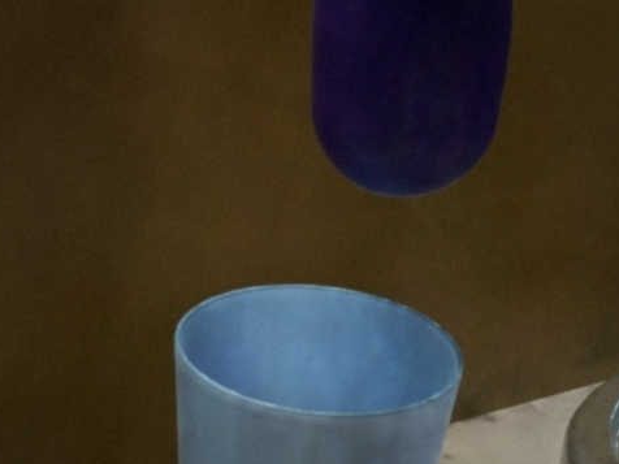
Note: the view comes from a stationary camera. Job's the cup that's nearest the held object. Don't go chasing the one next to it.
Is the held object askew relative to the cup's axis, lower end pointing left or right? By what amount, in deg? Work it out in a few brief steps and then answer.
Lower end at [398, 194]
20 mm back along its center line: [406, 74]
If it were straight, that would be at [413, 78]
The difference has a component of 7.7 px left
At about 6.25 px/mm, that's 7.7 / 6.25 = 1.2 mm
Its back end leans asin(1.2 / 20) = 3° that way, so its lower end points right
Answer: Right, 3°
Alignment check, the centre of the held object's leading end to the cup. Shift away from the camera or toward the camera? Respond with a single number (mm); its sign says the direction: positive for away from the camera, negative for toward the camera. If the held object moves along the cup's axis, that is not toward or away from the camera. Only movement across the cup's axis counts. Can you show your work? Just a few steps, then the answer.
Lower end at [398, 194], cup at [320, 345]
Gap along the axis ≈ 25.8 mm
Pushed straight in, it lands at [380, 334]
Its miss has a component of 18.2 px away from the camera
Scale that way ≈ 2.58 px/mm
Offset = 18.2 / 2.58 = 7.1 mm
Answer: -7.1
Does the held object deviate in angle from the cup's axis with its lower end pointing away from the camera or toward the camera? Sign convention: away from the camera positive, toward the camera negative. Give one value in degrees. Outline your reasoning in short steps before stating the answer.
If it were straight, the held object would be seen about 69° from end-on
It's seen about 74° from end-on
Its back end leans 74 - 69 = 5° away from the camera, so its lower end points toward the camera
Answer: -5
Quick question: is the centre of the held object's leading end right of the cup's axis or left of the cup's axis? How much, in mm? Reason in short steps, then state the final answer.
Lower end at [398, 194], cup at [320, 345]
Gap along the axis ≈ 25.8 mm
Pushed straight in, it lands at [380, 334]
Its miss has a component of 57.9 px right
Scale that way ≈ 5.9 px/mm
Offset = 57.9 / 5.9 = 9.8 mm
Answer: Right, 9.8 mm
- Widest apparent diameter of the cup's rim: 278 px
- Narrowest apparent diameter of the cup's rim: 122 px
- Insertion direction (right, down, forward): [-0.14, 0.88, 0.45]
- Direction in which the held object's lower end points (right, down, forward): [-0.07, 0.92, 0.37]
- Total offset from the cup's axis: 12.1 mm
